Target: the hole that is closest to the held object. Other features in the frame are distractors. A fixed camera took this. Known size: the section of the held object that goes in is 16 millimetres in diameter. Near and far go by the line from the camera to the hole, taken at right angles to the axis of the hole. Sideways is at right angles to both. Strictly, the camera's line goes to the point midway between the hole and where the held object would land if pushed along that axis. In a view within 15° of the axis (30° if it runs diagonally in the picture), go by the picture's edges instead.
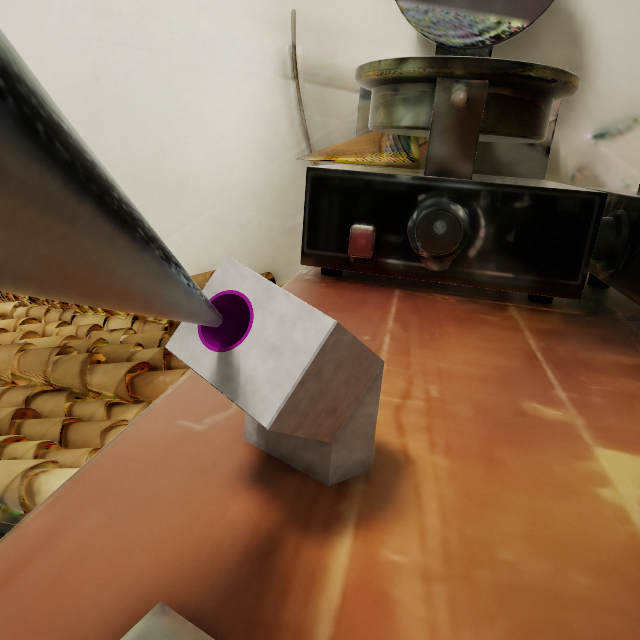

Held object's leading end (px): [220, 322]
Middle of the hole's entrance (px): [224, 320]
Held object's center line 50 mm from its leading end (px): [91, 247]
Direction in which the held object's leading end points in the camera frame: [0.35, 0.32, 0.88]
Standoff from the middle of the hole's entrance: 3.7 mm
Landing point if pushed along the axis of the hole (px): [226, 326]

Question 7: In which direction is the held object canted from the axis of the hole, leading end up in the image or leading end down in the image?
Down

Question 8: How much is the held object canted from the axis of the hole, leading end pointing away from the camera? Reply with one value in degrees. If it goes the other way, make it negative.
0

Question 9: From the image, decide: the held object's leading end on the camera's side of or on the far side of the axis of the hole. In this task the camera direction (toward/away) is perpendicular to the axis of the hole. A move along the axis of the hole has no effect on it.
Camera's side

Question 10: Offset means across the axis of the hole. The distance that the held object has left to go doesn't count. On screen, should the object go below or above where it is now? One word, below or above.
above
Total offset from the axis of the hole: 2.1 mm
